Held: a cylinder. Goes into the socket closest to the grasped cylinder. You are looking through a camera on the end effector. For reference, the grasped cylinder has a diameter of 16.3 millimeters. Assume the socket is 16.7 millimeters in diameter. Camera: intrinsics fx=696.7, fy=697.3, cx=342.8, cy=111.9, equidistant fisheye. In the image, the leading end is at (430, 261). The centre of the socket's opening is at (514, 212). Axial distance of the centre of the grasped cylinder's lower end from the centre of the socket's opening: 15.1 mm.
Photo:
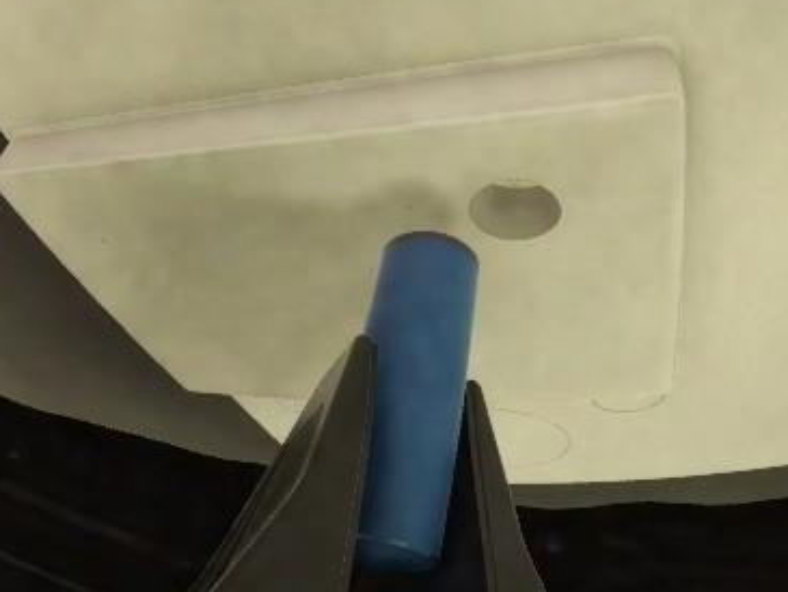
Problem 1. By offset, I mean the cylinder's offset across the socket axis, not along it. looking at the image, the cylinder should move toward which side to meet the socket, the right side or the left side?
the right side
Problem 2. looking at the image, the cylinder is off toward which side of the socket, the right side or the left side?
the left side
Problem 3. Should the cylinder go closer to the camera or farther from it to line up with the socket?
Farther
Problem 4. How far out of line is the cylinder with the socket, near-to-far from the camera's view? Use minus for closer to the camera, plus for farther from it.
-4 mm
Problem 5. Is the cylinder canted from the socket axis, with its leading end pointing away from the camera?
yes
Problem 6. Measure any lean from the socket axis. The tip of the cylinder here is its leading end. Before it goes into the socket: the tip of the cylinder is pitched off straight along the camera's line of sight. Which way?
Away from the lens
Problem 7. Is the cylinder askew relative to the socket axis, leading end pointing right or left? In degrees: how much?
right, 1°
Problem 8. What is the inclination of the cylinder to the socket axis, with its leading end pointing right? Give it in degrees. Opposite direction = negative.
1
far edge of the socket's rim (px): (510, 241)
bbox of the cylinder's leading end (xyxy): [381, 228, 479, 291]
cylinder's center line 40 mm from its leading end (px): (387, 491)
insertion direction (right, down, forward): [0.20, -0.67, 0.72]
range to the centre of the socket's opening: 12.7 cm
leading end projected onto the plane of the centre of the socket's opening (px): (440, 193)
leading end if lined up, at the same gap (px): (510, 281)
